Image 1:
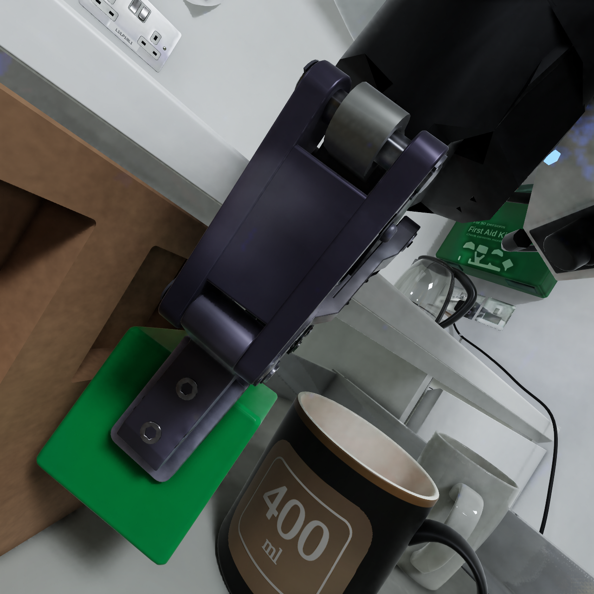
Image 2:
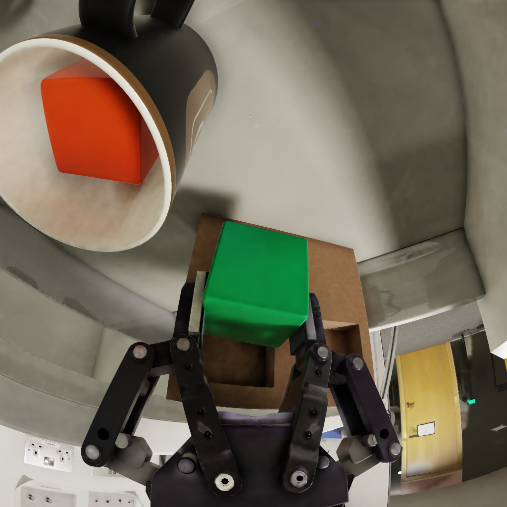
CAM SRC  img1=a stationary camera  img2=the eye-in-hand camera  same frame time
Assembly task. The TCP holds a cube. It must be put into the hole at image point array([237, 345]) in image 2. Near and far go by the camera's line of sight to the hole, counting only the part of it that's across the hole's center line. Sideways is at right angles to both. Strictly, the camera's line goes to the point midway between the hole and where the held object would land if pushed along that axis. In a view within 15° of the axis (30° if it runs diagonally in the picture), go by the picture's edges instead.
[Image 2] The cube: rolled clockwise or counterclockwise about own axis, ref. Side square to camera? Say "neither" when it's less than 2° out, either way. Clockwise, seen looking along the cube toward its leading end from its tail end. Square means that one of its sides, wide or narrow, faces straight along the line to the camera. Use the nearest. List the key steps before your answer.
Across its leading end, its midline runs from [209, 299] to [282, 313]
Square to the camera, that would run from [211, 293] to [281, 319]
So it's rolled about 10° counterclockwise
Answer: Counterclockwise
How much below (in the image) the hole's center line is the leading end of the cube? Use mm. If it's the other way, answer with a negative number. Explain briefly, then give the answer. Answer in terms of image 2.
Leading end at [246, 307], hole at [237, 345]
Gap along the axis ≈ 4.2 mm
Pushed straight in, it lands at [244, 309]
Its miss has a component of 36.7 px toward the top of the picture
Scale that way ≈ 1.45 px/mm
Offset = 36.7 / 1.45 = 25.3 mm
Answer: -25.3
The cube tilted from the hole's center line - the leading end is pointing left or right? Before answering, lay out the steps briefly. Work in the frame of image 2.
Leading end at [246, 307]
30 mm back along its center line: [254, 284]
If it were straight, that would be at [259, 286]
The difference has a component of 5.1 px left
At about 1.74 px/mm, that's 5.1 / 1.74 = 2.9 mm
Its tail end leans asin(2.9 / 30) = 6° that way, so its leading end points right
Answer: Right
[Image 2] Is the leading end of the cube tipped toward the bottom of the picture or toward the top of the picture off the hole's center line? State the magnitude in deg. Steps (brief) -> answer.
Leading end at [246, 307]
30 mm back along its center line: [254, 284]
If it were straight, that would be at [259, 286]
The difference has a component of 2.0 px toward the top of the picture
At about 1.59 px/mm, that's 2.0 / 1.59 = 1.3 mm
Its tail end leans asin(1.3 / 30) = 2° that way, so its leading end points toward the bottom of the picture
Answer: Down, 2°
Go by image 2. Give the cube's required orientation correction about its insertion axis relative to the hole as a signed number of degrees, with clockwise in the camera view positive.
-5°
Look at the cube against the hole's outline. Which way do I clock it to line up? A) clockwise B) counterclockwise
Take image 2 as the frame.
B
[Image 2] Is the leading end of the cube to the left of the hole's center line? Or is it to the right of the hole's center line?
Right
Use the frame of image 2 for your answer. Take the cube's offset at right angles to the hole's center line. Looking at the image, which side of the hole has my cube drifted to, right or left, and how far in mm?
Right, 4.5 mm
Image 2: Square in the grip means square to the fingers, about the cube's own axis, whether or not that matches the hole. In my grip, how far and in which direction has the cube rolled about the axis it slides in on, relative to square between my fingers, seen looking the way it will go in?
7° clockwise
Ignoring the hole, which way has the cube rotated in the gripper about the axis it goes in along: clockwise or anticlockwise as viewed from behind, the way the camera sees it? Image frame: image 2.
clockwise
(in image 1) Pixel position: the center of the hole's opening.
[157, 317]
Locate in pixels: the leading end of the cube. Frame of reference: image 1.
[124, 382]
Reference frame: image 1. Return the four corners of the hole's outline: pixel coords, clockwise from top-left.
[153, 244], [219, 272], [160, 367], [68, 383]
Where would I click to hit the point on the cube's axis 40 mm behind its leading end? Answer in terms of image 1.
[210, 447]
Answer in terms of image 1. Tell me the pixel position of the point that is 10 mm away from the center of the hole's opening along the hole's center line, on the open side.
[177, 332]
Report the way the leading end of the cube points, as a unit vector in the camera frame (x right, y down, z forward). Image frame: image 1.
[-0.82, -0.56, 0.11]
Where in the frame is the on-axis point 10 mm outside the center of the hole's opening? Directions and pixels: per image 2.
[240, 341]
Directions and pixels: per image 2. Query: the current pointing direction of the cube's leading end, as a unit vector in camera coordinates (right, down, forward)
[-0.18, 0.60, 0.78]
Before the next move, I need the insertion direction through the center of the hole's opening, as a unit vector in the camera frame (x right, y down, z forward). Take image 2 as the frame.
[-0.28, 0.56, 0.78]
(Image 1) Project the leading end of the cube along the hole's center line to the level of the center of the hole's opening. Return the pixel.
[116, 375]
